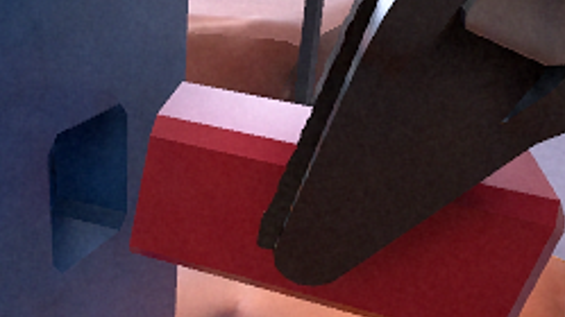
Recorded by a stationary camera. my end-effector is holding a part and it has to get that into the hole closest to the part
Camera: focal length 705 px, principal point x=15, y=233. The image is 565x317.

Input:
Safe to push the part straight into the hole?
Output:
Not yet. Swing the part's tail end 3° toward the top of the picture and 17° to the near side, pivoting on its leading end. Move the part 4.9 mm toward the bottom of the picture and 2.4 mm to the near side. Then push it straight in.

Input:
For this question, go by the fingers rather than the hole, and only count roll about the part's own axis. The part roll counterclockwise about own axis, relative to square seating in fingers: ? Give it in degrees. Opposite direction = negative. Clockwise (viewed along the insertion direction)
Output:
-2

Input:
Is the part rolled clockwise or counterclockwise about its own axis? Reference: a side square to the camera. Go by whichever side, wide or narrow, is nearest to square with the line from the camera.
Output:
counterclockwise
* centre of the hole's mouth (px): x=91, y=187
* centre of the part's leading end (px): x=157, y=165
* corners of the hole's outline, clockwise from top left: x=47, y=139, x=127, y=99, x=127, y=225, x=53, y=279
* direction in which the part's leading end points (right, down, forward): [-0.92, -0.26, 0.30]
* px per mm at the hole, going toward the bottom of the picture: 6.8
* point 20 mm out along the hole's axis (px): x=221, y=214
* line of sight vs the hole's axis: 60°
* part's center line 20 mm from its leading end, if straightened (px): x=299, y=191
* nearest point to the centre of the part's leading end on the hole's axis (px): x=142, y=198
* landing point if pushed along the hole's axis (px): x=106, y=156
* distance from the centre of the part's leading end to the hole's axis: 5.5 mm
